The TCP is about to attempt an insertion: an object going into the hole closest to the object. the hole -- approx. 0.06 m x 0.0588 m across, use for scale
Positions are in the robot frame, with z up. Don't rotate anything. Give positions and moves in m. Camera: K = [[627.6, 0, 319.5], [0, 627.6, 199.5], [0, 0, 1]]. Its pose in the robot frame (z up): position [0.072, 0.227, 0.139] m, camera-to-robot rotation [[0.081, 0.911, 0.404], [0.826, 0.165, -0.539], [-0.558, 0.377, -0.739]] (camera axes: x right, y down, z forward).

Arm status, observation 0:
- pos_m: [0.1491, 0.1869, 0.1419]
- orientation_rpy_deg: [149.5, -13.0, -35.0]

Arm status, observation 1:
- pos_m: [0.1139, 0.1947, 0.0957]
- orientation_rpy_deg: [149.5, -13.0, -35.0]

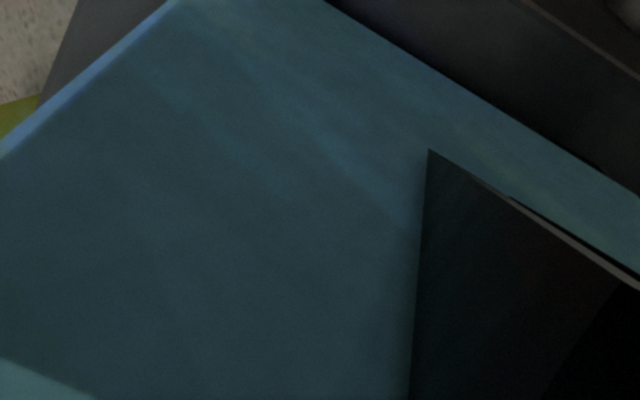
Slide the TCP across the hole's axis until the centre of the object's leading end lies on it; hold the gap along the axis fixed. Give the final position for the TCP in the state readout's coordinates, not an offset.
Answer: [0.1181, 0.1939, 0.0955]
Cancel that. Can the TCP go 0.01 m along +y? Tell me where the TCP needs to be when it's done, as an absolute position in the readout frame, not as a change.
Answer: [0.1139, 0.2047, 0.0957]
